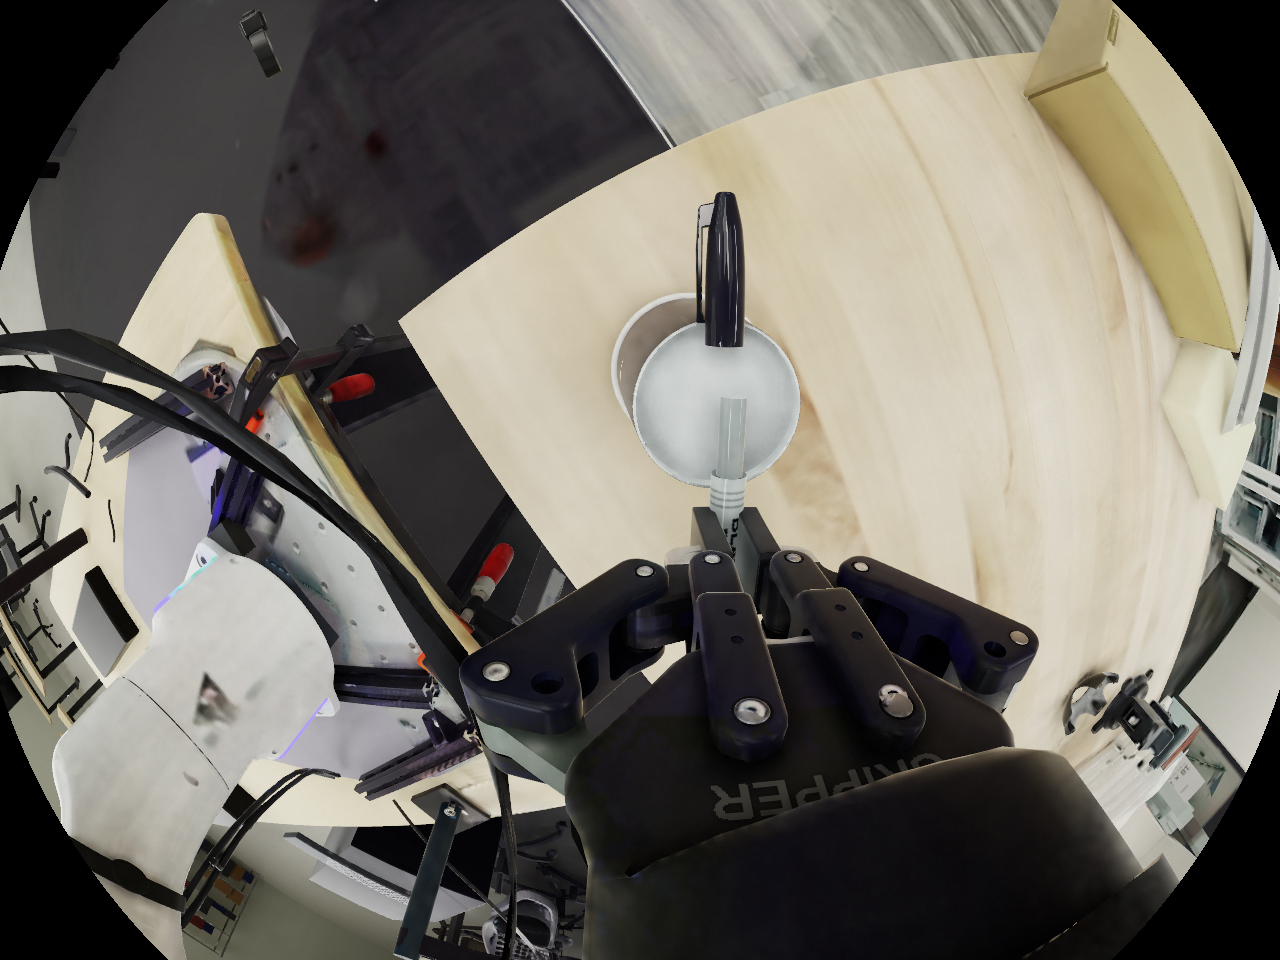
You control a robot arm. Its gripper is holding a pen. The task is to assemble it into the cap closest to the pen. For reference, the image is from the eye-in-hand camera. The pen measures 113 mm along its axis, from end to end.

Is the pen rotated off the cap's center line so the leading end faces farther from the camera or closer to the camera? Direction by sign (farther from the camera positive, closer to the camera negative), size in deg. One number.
+2
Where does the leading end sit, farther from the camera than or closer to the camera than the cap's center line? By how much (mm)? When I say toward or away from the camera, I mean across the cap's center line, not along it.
Unclear from this view: probably between 17.0 mm closer and 1.0 mm farther. I'd look again from closer, or from another side.
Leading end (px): (733, 396)
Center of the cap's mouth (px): (724, 346)
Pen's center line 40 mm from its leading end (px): (726, 510)
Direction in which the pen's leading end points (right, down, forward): [0.01, -0.94, -0.33]
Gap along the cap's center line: 16.3 mm
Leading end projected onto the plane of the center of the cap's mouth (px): (735, 347)
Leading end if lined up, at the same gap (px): (722, 394)
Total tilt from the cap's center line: 2°
